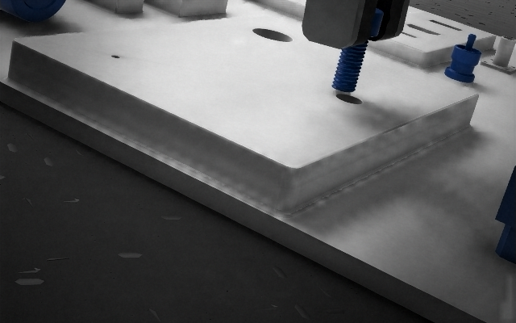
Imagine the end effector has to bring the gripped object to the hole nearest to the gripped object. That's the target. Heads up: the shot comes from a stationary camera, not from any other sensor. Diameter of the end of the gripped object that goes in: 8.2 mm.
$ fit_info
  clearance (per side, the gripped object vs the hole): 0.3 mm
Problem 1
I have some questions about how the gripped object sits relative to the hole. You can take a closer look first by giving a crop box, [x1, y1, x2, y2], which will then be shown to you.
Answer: [290, 30, 390, 130]
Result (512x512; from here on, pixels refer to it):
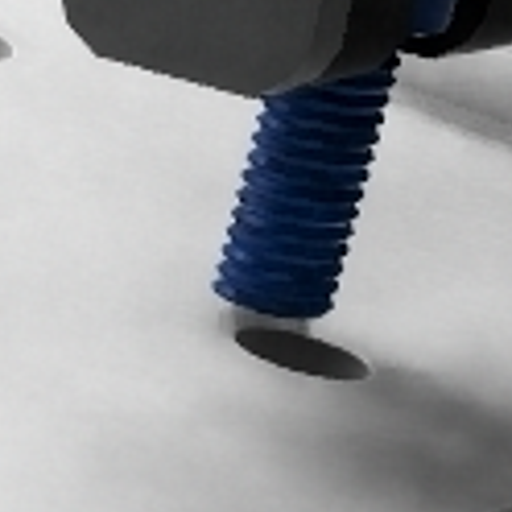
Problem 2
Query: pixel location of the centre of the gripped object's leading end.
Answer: [270, 301]
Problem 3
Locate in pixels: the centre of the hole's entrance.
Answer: [302, 352]
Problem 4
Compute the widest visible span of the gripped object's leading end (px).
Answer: 123 px
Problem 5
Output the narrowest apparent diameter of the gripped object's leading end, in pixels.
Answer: 31 px
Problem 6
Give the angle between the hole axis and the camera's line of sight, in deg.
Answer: 75°
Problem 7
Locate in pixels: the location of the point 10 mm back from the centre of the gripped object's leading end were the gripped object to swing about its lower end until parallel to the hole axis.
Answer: [311, 158]
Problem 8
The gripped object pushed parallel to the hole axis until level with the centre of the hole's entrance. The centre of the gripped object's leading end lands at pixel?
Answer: [263, 326]
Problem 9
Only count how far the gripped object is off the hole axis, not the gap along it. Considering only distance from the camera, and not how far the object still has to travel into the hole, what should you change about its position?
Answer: Move it closer to the camera
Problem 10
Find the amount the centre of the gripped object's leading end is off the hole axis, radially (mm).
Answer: 4.6 mm
